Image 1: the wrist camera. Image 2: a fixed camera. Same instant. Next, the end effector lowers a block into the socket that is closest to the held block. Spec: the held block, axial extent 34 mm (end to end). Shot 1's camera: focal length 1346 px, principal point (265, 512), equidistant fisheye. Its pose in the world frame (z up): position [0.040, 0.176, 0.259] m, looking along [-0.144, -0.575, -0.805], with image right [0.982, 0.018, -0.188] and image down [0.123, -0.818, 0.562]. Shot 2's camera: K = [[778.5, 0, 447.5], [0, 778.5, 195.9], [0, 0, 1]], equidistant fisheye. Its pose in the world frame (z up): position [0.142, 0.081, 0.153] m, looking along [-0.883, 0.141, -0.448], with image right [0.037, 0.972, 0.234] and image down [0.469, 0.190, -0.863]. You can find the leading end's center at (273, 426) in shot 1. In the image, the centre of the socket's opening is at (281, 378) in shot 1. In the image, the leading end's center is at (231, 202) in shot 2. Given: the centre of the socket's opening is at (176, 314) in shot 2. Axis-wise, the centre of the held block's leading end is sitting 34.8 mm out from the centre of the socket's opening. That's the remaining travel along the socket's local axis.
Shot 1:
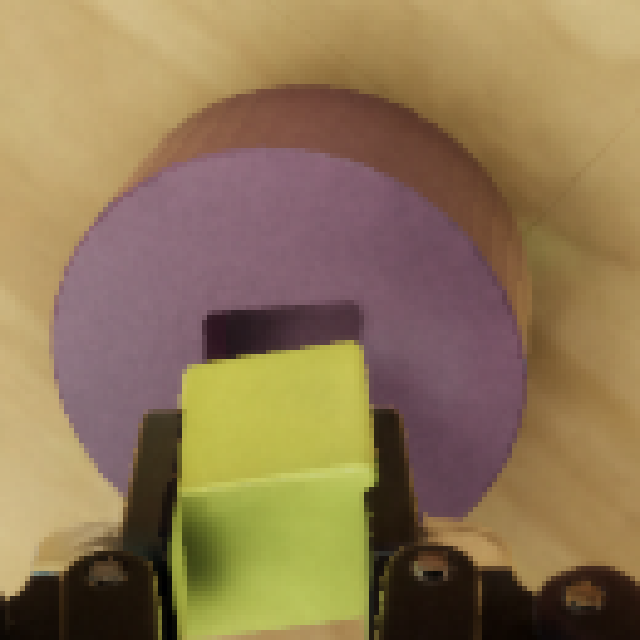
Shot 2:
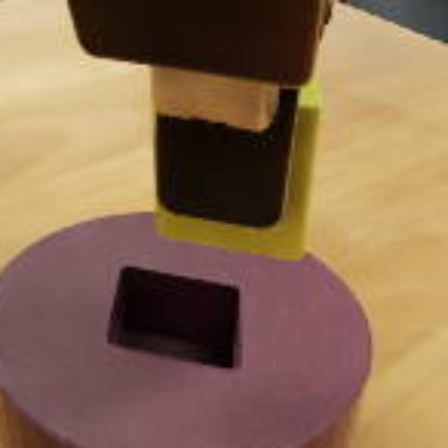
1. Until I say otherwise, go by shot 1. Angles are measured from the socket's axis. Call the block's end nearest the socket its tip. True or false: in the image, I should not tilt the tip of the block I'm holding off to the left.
True

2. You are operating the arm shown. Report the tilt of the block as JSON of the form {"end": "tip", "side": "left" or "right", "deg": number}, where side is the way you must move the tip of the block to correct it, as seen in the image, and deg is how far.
{"end": "tip", "side": "right", "deg": 11}

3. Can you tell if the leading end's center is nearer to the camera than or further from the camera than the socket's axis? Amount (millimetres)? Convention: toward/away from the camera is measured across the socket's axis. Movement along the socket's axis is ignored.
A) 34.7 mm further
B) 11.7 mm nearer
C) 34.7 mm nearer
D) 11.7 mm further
B

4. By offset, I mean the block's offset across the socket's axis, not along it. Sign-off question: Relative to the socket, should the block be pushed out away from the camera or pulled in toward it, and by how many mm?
Out away from the camera, 11.7 mm

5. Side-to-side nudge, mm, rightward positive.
-1.5 mm

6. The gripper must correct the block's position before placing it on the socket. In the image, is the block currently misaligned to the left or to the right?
To the right
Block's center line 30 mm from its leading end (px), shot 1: (273, 538)
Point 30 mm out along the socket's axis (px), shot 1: (250, 462)
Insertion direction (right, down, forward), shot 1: [0.19, -0.56, 0.81]
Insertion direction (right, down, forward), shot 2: [-0.23, 0.86, 0.45]
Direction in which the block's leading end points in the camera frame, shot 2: [-0.21, 0.77, 0.61]
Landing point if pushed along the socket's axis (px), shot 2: (218, 336)
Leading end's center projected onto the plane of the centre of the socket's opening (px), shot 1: (307, 330)
